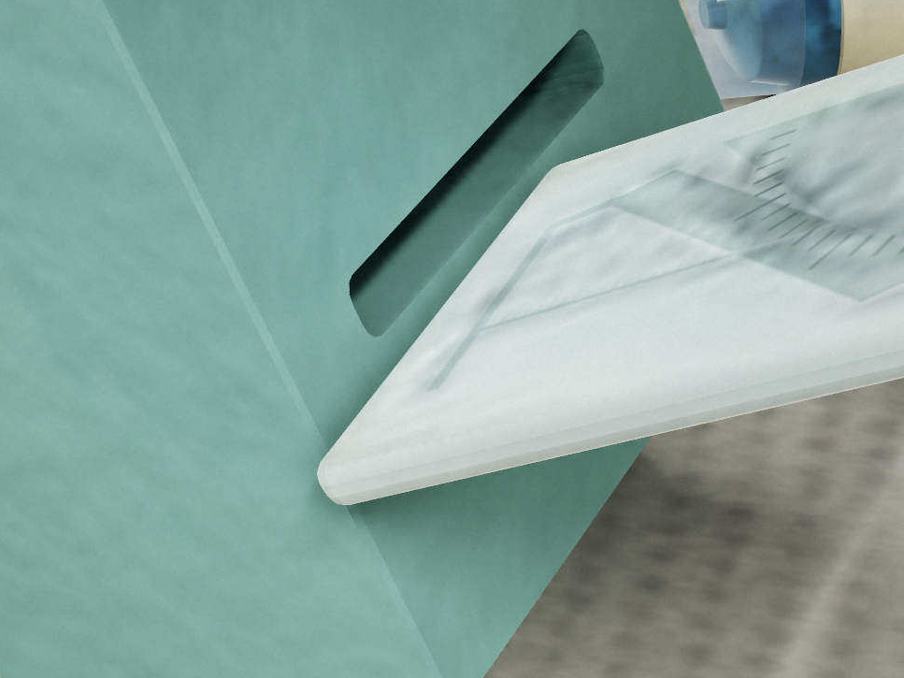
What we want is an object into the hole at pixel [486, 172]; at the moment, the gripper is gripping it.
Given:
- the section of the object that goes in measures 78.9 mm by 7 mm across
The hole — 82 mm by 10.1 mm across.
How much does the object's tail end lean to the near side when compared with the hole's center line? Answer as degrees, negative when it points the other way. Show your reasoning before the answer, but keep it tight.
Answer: If it were straight, the object would be seen about 54° from end-on
It's seen about 51° from end-on
Its tail end leans 54 - 51 = 3° to the near side, so its leading end points to the far side
So: 3
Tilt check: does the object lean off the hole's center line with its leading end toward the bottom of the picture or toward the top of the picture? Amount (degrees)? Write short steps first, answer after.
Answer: Leading end at [446, 326]
50 mm back along its center line: [735, 247]
If it were straight, that would be at [754, 280]
The difference has a component of 36.5 px toward the top of the picture
At about 7.72 px/mm, that's 36.5 / 7.72 = 4.7 mm
Its tail end leans asin(4.7 / 50) = 5° that way, so its leading end points toward the bottom of the picture
So: Down, 5°
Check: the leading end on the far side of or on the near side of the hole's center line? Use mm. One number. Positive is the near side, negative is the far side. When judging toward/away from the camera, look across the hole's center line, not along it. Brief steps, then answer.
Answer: Leading end at [446, 326], hole at [486, 172]
Gap along the axis ≈ 4.4 mm
Pushed straight in, it lands at [422, 330]
Its miss has a component of 90.5 px to the near side
Scale that way ≈ 3.95 px/mm
Offset = 90.5 / 3.95 = 22.9 mm
So: 22.9
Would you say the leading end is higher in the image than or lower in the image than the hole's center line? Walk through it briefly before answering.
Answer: Leading end at [446, 326], hole at [486, 172]
Gap along the axis ≈ 4.4 mm
Pushed straight in, it lands at [422, 330]
Its miss has a component of 144.5 px toward the bottom of the picture
Scale that way ≈ 6.78 px/mm
Offset = 144.5 / 6.78 = 21.3 mm
So: Lower
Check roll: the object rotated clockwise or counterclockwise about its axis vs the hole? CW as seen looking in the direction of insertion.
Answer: Counterclockwise
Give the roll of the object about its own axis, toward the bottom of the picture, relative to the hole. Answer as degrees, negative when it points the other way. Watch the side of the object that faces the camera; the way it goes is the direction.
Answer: 2
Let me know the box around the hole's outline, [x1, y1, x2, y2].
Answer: [343, 22, 609, 345]
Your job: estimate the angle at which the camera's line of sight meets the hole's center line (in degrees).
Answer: 55°
